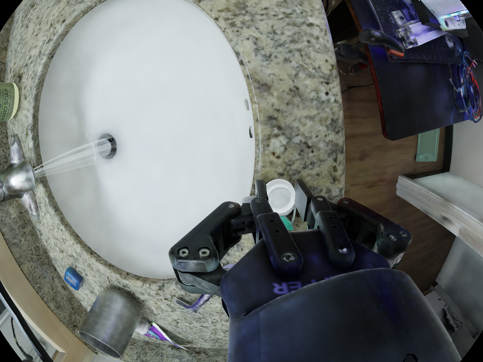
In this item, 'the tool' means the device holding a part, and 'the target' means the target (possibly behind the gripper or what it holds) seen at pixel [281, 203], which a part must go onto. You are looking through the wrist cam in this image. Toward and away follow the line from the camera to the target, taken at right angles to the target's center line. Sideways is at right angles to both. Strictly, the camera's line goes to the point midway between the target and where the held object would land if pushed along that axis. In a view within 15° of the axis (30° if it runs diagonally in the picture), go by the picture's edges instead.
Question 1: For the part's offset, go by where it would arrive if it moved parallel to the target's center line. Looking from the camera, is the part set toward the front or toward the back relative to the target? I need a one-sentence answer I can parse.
It is set toward the front.
